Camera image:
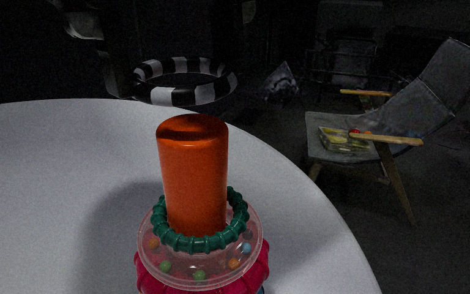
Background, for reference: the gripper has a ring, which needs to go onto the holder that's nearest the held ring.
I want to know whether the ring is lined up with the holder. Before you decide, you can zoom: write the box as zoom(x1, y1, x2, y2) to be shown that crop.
zoom(120, 60, 270, 210)
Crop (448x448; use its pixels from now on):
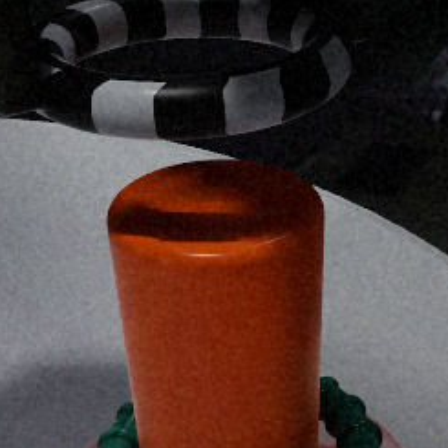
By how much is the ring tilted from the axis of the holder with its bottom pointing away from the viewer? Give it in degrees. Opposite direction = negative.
0
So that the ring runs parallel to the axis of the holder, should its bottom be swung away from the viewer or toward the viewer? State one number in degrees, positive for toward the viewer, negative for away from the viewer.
0
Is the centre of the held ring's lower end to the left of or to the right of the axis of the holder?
Left
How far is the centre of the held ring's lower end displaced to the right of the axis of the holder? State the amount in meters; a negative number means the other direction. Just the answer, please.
-0.004
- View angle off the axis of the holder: 63 deg
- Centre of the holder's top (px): (216, 197)
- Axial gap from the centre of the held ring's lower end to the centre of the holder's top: 0.020 m
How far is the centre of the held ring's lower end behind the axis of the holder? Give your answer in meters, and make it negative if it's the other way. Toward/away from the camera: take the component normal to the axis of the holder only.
0.008
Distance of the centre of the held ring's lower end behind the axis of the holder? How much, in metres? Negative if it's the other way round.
0.008
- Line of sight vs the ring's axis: 70 deg
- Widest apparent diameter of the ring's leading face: 320 px
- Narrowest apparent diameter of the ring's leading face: 113 px
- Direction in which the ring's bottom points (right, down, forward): [-0.01, 0.86, 0.52]
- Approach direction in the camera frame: [-0.02, 0.86, 0.51]
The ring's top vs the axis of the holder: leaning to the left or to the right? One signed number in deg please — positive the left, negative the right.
0
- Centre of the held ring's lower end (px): (186, 82)
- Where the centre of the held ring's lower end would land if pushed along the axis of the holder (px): (193, 179)
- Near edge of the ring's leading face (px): (188, 146)
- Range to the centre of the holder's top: 17.8 cm
